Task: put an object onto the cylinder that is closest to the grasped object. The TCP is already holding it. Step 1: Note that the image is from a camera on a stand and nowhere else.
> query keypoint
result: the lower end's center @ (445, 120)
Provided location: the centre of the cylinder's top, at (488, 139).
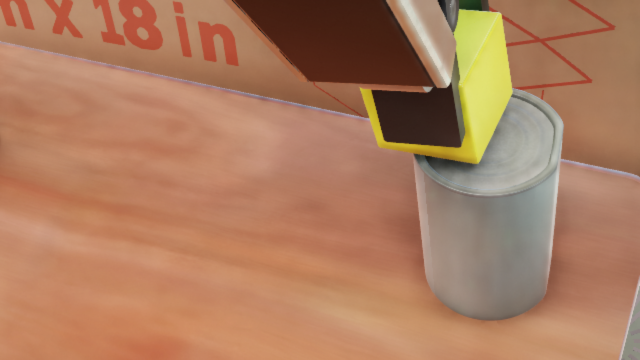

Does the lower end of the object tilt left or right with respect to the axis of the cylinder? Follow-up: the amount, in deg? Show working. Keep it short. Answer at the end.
Lower end at (445, 120)
10 mm back along its center line: (439, 94)
If it were straight, that would be at (444, 94)
The difference has a component of 4.5 px left
At about 3.68 px/mm, that's 4.5 / 3.68 = 1.2 mm
Its top leans asin(1.2 / 10) = 7° that way, so its lower end points right
So: Right, 7°
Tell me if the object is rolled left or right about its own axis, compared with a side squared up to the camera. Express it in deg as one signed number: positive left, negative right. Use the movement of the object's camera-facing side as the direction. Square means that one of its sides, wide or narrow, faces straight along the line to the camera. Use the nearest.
30
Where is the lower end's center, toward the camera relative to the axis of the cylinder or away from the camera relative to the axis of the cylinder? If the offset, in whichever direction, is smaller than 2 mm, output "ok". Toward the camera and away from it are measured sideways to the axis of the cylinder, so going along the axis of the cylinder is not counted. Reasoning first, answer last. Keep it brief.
Lower end at (445, 120), cylinder at (488, 139)
Gap along the axis ≈ 4.8 mm
Pushed straight on, it lands at (446, 132)
Its miss has a component of 8.2 px away from the camera
Scale that way ≈ 2.52 px/mm
Offset = 8.2 / 2.52 = 3.3 mm
So: Away
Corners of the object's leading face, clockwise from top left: (416, 80), (513, 92), (478, 166), (377, 148)
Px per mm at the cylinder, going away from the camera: 2.6
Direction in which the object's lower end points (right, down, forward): [0.27, 0.66, 0.70]
